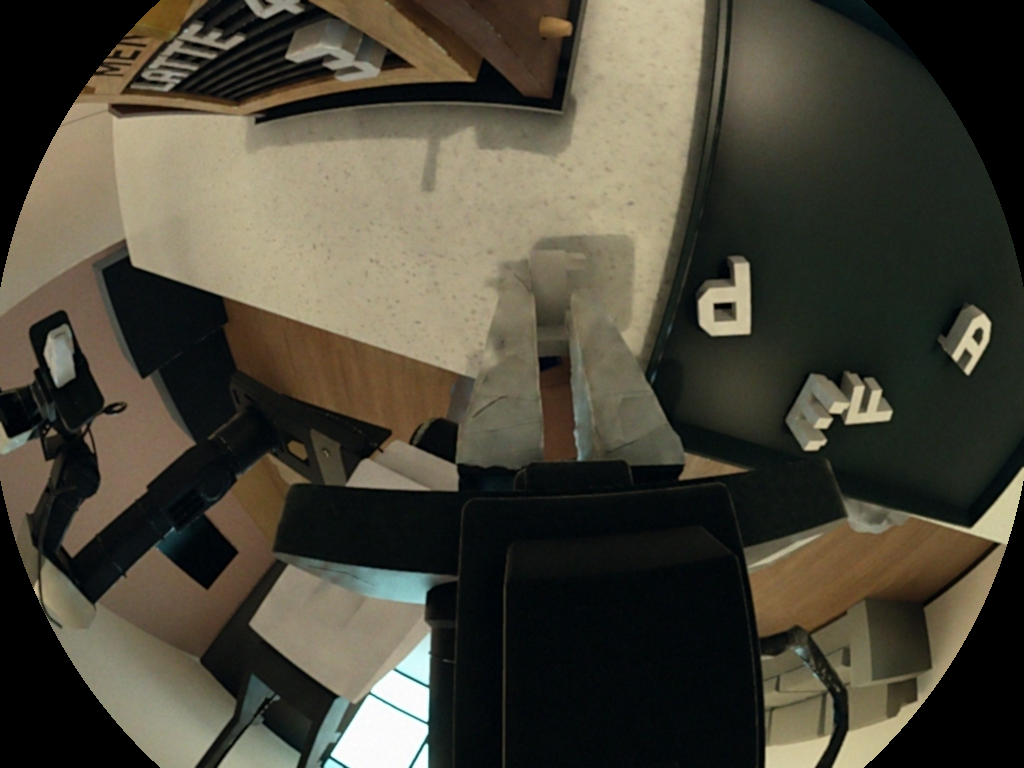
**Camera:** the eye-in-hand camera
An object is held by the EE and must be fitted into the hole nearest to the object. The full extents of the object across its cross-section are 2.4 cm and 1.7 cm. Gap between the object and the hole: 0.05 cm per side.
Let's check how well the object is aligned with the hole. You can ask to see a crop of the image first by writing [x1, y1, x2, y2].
[480, 200, 690, 410]
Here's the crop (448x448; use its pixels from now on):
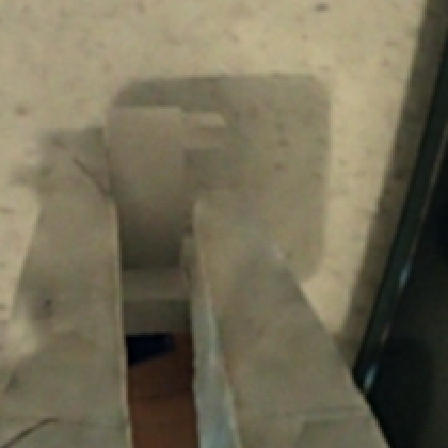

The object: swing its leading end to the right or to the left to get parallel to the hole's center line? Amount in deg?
Right, 10°

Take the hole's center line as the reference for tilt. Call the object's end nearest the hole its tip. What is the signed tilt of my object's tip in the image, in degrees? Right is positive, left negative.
-10°

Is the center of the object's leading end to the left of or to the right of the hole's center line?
Right

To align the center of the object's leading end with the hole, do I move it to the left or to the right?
Left

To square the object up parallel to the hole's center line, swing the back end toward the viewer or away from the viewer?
Away

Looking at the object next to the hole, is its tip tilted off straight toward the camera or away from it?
Its tip is tilted off away from the camera.

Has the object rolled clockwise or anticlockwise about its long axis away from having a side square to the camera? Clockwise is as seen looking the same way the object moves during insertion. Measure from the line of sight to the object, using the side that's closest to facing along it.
Anticlockwise

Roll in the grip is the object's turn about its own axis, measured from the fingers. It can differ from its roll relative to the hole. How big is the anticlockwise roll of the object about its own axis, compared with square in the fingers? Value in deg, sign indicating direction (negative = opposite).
1

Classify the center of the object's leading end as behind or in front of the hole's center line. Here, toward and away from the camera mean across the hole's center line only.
In front

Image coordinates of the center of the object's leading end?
(163, 292)

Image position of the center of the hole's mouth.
(111, 332)

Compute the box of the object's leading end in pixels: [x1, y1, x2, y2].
[107, 258, 226, 335]

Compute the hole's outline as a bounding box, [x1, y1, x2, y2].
[58, 298, 170, 376]

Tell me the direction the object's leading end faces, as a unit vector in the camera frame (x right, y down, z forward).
[0.05, 0.80, 0.60]

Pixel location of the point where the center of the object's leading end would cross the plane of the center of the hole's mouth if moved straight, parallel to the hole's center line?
(171, 331)

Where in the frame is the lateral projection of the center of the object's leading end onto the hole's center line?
(103, 294)
